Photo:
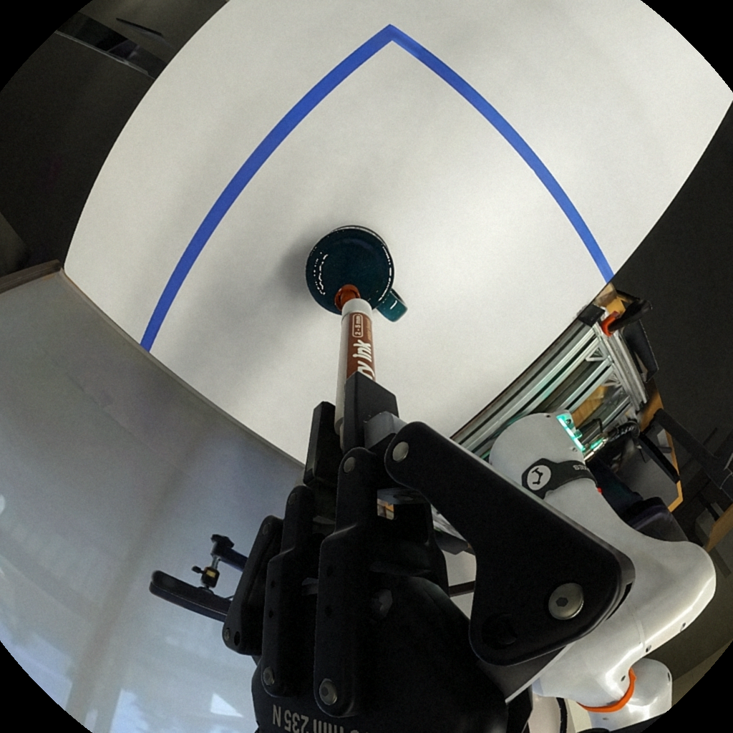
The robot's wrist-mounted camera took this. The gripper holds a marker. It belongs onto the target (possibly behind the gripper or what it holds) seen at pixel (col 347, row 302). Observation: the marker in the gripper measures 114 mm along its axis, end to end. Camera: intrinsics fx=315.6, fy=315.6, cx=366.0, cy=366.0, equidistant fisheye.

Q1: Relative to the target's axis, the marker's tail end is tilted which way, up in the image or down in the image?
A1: down

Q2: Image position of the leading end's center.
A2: [356, 311]

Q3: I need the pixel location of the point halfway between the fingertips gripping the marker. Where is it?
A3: [354, 402]

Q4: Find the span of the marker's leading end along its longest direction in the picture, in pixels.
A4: 29

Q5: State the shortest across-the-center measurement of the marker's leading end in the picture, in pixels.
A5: 26

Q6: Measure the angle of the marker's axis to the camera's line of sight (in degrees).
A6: 28

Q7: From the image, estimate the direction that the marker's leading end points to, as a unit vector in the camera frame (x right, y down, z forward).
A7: [-0.02, -0.62, 0.78]

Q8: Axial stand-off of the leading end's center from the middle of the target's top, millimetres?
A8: Hard to tell when looking along the axis: probably 13 to 35 mm. A side view would settle it.

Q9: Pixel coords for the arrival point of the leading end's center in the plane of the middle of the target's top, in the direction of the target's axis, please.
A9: [357, 302]

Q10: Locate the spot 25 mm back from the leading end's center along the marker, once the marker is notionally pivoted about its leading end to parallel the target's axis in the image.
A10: [356, 323]
